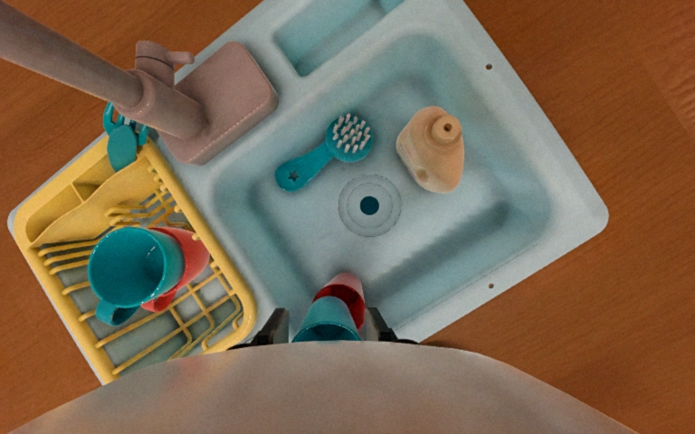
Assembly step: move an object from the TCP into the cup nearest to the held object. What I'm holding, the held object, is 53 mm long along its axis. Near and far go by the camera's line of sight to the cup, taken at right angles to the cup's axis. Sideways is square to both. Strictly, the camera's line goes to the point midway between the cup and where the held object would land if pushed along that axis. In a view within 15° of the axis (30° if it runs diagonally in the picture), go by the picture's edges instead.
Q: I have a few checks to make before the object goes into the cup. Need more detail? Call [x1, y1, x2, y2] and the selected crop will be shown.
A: [250, 220, 390, 360]
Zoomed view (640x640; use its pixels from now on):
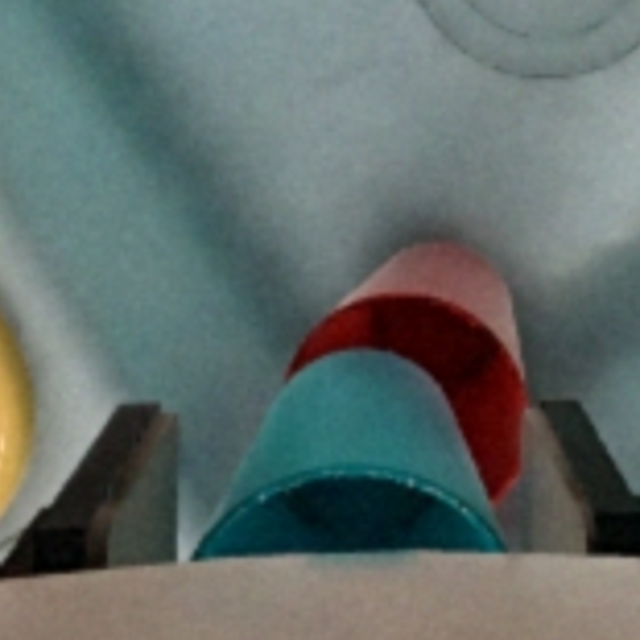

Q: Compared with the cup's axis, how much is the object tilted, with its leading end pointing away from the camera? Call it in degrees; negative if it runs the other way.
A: 3

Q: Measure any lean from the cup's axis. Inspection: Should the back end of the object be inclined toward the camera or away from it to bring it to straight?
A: The back end should be inclined 3° away from the camera.

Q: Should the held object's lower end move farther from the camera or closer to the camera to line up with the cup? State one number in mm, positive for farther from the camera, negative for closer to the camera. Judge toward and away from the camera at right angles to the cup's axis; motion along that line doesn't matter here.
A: -3.8

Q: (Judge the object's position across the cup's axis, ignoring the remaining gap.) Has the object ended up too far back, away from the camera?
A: Yes

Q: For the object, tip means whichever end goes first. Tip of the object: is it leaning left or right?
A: Left.

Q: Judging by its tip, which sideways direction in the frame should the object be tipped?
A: Right

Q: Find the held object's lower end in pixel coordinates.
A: (361, 443)

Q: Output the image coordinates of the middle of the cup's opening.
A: (403, 417)

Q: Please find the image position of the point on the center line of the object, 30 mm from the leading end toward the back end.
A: (355, 540)

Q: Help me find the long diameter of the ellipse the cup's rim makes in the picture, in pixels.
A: 239 px

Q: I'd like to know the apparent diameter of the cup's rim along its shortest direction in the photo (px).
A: 226 px

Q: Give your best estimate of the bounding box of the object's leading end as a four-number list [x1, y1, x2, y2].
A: [263, 347, 457, 538]

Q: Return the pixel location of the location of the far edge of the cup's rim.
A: (363, 524)

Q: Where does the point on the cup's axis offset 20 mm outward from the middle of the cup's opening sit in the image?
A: (384, 472)

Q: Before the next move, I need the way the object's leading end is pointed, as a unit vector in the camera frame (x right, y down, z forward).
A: [-0.05, -0.04, 1.00]

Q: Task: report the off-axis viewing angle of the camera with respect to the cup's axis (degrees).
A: 24°

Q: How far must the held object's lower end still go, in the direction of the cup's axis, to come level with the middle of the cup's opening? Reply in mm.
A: 6.3 mm

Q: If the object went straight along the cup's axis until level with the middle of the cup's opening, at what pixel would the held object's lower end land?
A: (367, 427)
